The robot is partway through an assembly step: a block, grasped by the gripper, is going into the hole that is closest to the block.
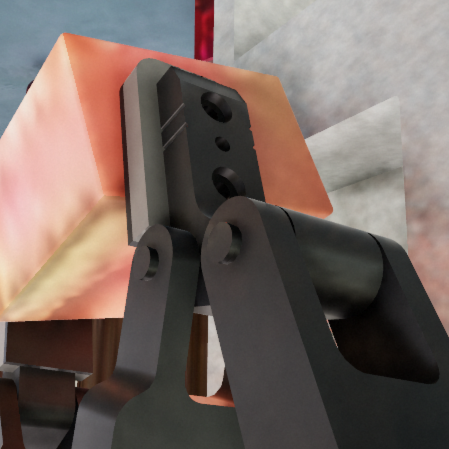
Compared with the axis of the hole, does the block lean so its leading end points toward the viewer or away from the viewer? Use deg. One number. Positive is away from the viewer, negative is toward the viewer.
9

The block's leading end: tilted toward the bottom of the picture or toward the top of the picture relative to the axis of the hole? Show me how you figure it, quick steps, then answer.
Leading end at [230, 205]
50 mm back along its center line: [51, 197]
If it were straight, that would be at [42, 168]
The difference has a component of 25.8 px toward the bottom of the picture
At about 4.57 px/mm, that's 25.8 / 4.57 = 5.6 mm
Its back end leans asin(5.6 / 50) = 6° that way, so its leading end points toward the top of the picture
Answer: up

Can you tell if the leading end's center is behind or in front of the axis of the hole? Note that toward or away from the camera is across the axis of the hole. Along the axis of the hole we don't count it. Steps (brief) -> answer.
Leading end at [230, 205], hole at [303, 218]
Gap along the axis ≈ 12.8 mm
Pushed straight in, it lands at [271, 213]
Its miss has a component of 32.2 px away from the viewer
Scale that way ≈ 2.47 px/mm
Offset = 32.2 / 2.47 = 13.0 mm
Answer: behind

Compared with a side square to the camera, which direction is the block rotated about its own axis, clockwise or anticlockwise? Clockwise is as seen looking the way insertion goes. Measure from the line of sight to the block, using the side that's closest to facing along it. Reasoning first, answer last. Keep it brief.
Across its leading end, its midline runs from [208, 145] to [253, 270]
Square to the camera, that would run from [233, 132] to [226, 277]
So it's rolled about 32° anticlockwise
Answer: anticlockwise

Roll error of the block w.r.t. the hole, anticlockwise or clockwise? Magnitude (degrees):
anticlockwise, 17 deg

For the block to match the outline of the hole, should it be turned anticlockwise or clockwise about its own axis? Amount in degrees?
clockwise, 17 deg

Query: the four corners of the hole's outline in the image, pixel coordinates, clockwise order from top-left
[232, 174], [398, 93], [410, 284], [231, 312]

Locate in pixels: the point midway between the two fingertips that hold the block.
[102, 181]

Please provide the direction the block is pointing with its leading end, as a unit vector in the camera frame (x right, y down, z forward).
[0.85, 0.02, 0.52]

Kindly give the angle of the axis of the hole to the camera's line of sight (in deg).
52 deg

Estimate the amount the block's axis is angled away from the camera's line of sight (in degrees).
49 deg
